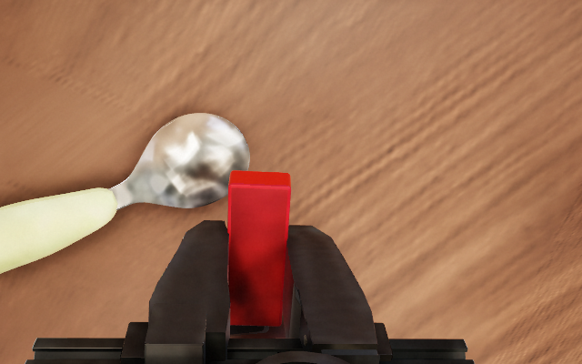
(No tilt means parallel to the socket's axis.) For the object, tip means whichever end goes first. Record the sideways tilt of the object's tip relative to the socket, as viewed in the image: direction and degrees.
Left, 11.9°
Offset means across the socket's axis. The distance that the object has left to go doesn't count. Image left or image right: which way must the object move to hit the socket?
Image left
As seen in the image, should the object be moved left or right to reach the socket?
Left
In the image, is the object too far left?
No
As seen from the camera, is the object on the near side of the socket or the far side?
near
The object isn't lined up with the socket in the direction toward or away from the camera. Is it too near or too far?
Too near
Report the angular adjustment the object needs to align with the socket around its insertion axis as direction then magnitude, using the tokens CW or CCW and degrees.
CW 4.4
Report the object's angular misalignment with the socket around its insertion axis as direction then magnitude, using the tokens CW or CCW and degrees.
CCW 4.4
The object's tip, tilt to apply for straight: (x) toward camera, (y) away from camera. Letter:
x
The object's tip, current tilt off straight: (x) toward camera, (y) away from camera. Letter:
y
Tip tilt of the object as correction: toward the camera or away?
As correction, the tip should be tilted 9.9° toward the camera.
